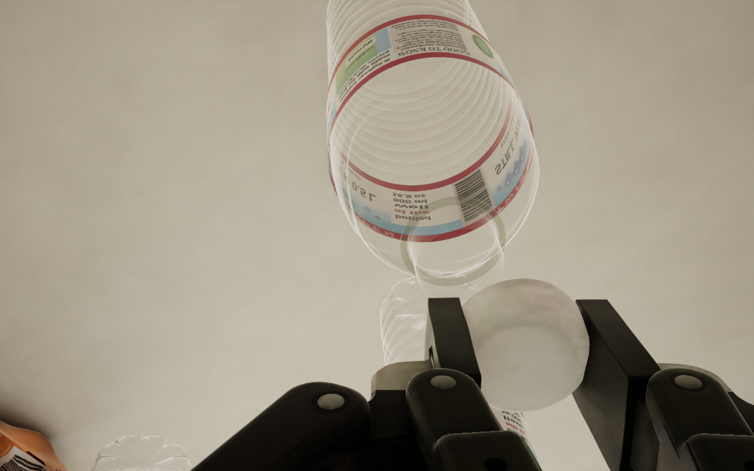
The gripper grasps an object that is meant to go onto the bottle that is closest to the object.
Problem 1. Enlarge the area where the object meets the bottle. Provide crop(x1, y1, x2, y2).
crop(430, 180, 720, 470)
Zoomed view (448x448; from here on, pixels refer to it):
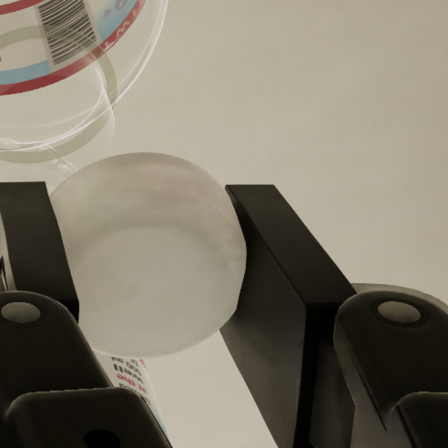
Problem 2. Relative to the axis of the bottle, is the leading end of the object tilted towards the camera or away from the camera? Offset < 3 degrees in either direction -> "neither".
Away
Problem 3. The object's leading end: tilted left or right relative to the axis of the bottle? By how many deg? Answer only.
3 degrees right
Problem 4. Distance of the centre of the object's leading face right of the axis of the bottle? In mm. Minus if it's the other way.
+7.7
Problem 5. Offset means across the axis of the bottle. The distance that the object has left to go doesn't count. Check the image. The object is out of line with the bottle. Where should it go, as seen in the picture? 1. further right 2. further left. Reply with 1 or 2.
2
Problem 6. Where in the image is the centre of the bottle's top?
(46, 133)
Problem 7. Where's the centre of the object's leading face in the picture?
(133, 234)
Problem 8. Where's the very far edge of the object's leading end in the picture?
(155, 307)
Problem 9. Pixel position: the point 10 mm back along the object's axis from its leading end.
(145, 279)
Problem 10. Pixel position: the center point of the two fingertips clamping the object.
(128, 243)
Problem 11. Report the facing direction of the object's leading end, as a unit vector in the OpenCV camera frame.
[-0.01, -0.51, 0.86]
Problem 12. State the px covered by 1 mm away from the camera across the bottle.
4.9
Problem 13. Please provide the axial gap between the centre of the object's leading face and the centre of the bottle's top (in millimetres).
28.0
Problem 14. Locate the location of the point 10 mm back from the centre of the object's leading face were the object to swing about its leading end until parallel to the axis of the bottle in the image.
(150, 283)
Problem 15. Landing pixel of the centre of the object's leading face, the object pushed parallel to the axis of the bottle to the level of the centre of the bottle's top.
(92, 119)
